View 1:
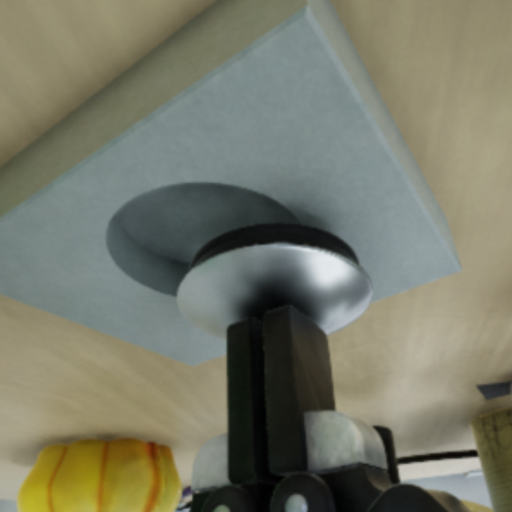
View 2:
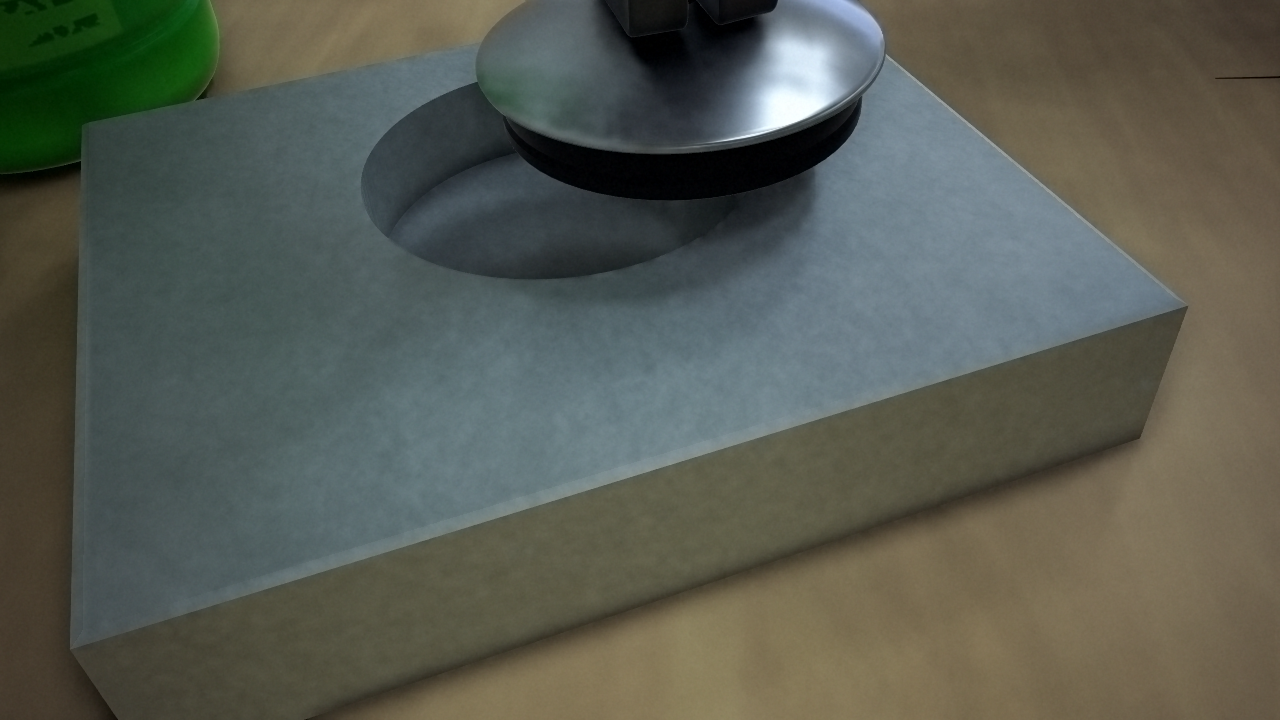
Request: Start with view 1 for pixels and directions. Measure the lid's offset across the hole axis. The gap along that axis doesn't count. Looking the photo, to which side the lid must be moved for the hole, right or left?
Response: Left
